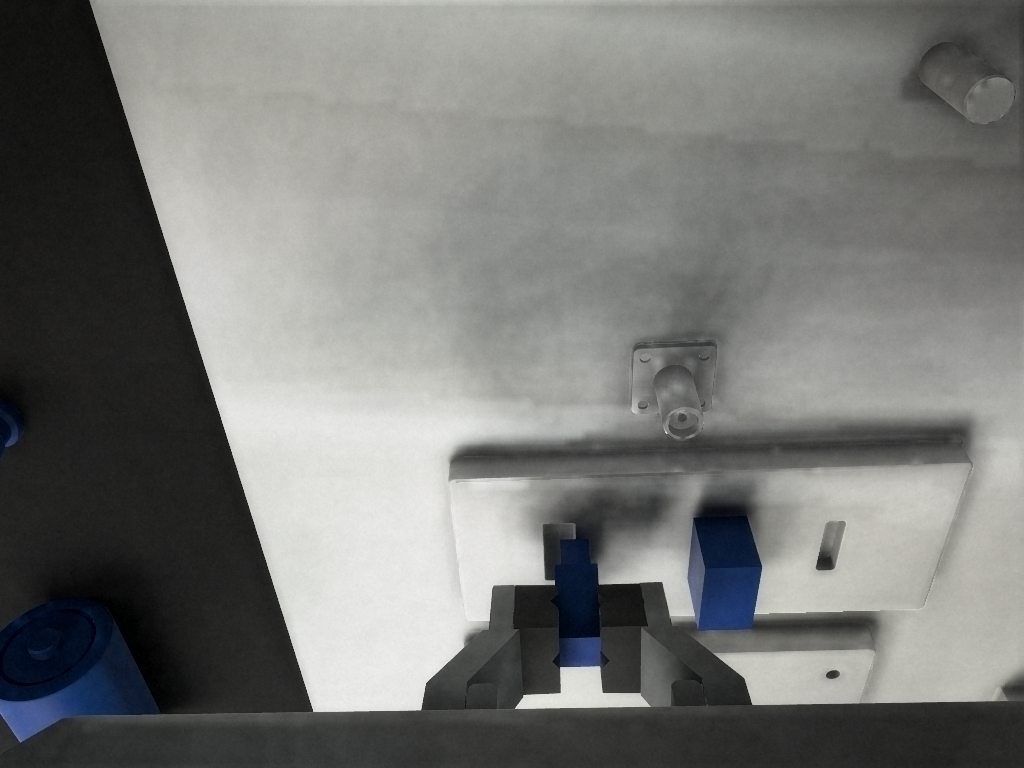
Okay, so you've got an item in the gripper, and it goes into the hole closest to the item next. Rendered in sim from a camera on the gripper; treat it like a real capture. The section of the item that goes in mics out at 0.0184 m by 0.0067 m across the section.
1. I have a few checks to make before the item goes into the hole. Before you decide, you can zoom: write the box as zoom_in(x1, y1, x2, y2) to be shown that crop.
zoom_in(460, 460, 680, 680)
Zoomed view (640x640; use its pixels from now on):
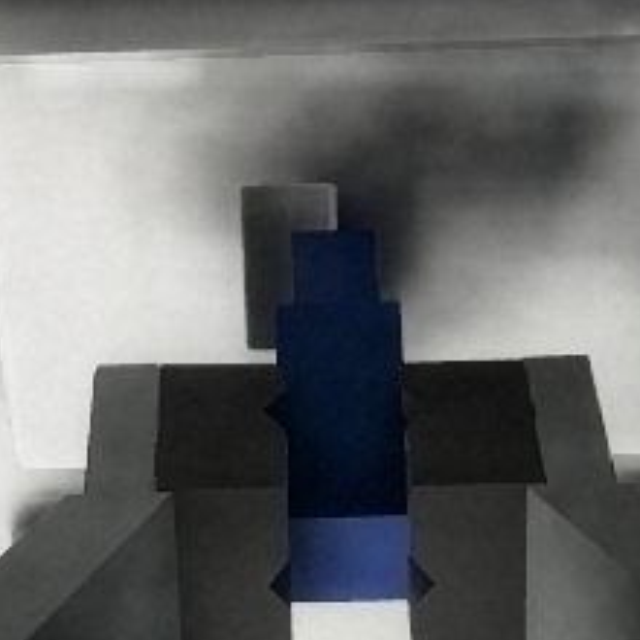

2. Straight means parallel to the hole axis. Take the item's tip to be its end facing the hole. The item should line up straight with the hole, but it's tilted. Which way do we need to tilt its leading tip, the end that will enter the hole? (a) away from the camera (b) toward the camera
b

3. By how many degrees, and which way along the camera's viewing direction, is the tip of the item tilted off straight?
2° away from the camera

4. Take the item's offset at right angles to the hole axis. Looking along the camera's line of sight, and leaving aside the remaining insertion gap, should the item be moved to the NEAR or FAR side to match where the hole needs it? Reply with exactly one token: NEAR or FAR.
NEAR

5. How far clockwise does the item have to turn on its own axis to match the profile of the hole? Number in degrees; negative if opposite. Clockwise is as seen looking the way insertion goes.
+1

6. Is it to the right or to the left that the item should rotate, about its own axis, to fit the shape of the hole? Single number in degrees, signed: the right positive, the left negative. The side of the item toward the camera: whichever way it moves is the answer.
+1

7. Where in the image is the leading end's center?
(336, 310)

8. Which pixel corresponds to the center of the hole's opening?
(290, 269)

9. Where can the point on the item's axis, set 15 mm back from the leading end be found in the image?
(343, 452)

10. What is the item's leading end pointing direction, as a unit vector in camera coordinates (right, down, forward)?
[0.02, -0.56, 0.82]

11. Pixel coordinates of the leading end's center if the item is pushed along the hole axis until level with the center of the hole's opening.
(335, 298)

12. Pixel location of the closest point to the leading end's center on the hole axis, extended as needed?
(290, 281)
